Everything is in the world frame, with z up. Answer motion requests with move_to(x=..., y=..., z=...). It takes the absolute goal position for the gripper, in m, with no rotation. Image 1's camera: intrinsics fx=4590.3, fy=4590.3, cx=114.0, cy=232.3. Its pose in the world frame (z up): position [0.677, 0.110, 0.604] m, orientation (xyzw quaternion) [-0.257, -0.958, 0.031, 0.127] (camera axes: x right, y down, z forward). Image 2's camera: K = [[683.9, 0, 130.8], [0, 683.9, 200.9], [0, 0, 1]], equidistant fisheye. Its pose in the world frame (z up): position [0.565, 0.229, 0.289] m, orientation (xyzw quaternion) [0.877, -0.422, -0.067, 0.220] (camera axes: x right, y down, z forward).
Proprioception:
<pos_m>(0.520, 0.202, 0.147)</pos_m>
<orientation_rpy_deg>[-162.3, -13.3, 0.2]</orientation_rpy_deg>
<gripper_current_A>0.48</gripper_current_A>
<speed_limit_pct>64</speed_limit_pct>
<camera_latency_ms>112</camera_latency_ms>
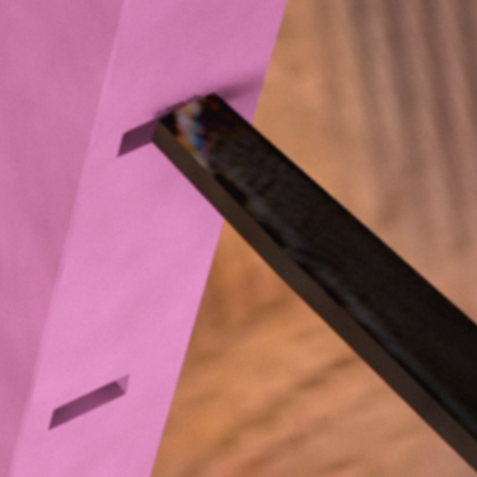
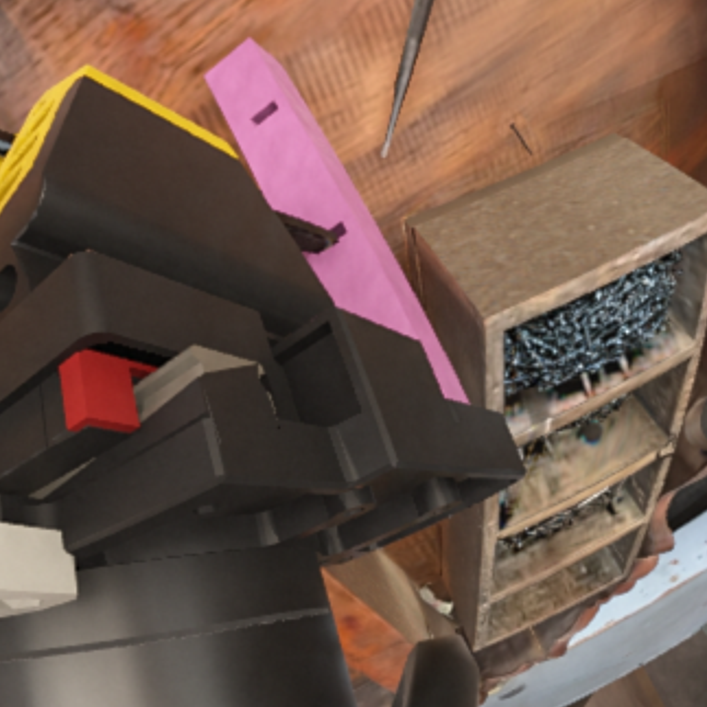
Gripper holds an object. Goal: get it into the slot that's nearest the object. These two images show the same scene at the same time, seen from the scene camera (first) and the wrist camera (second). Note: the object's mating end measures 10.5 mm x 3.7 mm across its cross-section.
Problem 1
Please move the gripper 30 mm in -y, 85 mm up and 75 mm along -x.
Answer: move_to(x=0.445, y=0.172, z=0.232)

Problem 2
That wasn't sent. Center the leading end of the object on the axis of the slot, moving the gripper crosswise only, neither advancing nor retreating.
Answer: move_to(x=0.522, y=0.203, z=0.146)

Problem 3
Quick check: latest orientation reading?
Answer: [-162.3, -13.3, 0.2]
